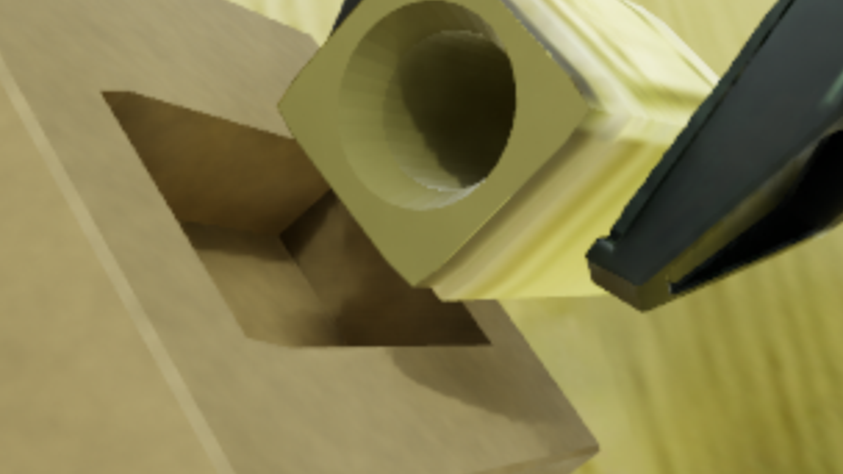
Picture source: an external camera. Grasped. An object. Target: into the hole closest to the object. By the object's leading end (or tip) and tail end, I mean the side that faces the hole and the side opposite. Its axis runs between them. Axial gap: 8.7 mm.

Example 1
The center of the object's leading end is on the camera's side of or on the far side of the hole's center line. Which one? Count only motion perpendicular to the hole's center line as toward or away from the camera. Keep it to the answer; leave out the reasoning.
Far side

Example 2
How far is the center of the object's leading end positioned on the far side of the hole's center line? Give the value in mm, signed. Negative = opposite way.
+8.5

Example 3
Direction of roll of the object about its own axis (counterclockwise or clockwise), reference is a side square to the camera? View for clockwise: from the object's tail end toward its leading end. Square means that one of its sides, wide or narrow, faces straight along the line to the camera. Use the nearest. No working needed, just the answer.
Clockwise

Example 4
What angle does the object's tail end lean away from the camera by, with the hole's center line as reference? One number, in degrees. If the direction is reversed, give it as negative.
-4.9

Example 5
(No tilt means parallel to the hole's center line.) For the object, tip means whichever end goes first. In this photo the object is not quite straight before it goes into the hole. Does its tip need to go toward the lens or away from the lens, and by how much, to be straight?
Toward the lens, 4.9°

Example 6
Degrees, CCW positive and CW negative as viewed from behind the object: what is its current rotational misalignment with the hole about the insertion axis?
-2.2°

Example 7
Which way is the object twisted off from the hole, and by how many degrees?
Clockwise, 2.2°

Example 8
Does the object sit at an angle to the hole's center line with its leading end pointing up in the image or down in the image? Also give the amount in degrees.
Down, 6.0 degrees

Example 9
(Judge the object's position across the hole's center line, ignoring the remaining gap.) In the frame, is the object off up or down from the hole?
down

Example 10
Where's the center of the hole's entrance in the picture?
(319, 230)

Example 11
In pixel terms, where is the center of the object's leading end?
(466, 210)

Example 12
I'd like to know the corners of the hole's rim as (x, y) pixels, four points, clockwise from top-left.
(93, 81), (361, 155), (493, 346), (252, 347)

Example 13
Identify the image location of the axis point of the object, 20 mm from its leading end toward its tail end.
(619, 47)

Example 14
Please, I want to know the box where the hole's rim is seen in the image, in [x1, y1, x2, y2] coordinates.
[93, 81, 493, 347]

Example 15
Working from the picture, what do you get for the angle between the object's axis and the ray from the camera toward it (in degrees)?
70.1 degrees

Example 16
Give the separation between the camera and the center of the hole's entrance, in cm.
10.8 cm

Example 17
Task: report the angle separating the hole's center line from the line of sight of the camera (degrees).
69.5 degrees

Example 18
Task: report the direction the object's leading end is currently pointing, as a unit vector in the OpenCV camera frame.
[-0.61, 0.70, 0.36]

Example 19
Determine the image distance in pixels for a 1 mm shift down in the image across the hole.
11.7

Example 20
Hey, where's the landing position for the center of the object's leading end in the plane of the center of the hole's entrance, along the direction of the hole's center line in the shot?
(396, 270)

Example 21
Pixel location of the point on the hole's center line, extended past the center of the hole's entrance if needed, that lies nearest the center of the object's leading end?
(392, 165)
